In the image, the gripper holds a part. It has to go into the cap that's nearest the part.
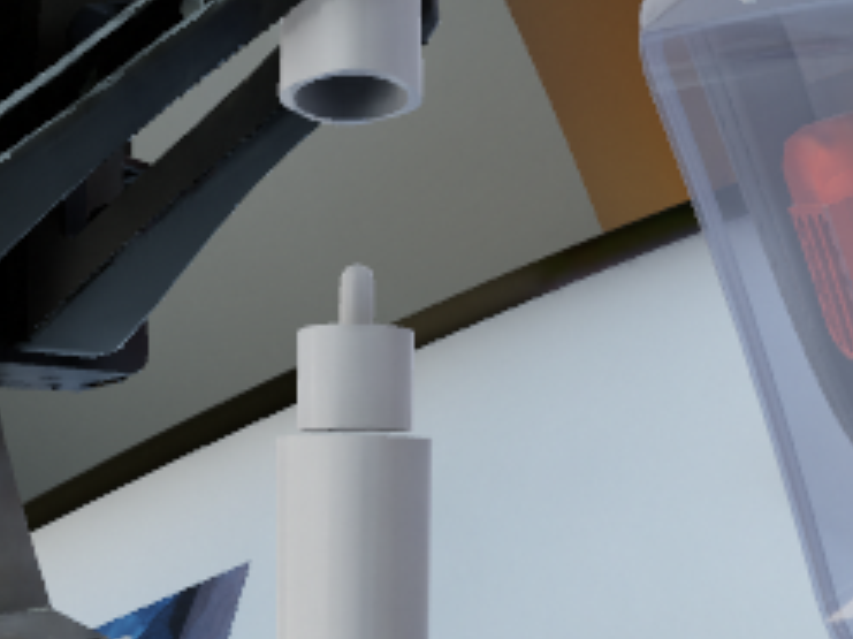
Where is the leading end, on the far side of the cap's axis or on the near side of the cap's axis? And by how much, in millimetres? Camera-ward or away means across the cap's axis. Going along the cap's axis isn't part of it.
2.5 mm to the near side
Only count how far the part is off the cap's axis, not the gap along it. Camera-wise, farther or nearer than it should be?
Nearer
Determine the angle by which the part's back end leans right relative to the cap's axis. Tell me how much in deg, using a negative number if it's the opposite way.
-1
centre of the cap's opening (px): [351, 98]
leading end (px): [357, 265]
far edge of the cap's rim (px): [351, 120]
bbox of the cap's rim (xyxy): [293, 74, 408, 120]
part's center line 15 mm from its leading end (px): [355, 430]
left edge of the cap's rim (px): [293, 99]
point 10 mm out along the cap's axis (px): [350, 193]
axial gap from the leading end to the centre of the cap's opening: 17.7 mm
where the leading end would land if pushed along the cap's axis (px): [357, 88]
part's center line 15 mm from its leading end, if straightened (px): [358, 430]
